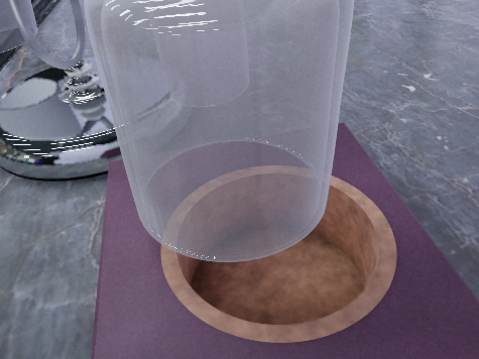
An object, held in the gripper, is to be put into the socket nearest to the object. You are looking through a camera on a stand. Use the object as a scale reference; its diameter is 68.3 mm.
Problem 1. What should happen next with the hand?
Shift the object 14.4 mm right and 13.3 mm to the near side. Then push it straight in.
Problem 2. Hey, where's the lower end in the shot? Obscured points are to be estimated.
(231, 190)
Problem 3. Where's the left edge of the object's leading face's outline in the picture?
(138, 193)
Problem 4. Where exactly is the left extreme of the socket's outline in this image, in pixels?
(176, 240)
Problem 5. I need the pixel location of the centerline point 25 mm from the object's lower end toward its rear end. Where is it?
(227, 131)
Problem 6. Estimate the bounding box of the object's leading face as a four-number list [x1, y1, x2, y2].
[137, 138, 326, 263]
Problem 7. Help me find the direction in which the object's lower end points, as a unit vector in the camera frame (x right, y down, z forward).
[0.07, 0.77, 0.64]
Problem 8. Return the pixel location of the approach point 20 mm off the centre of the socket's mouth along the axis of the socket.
(273, 192)
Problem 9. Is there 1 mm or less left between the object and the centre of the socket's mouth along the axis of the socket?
no
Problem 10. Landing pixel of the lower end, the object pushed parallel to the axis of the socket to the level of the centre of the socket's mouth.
(233, 211)
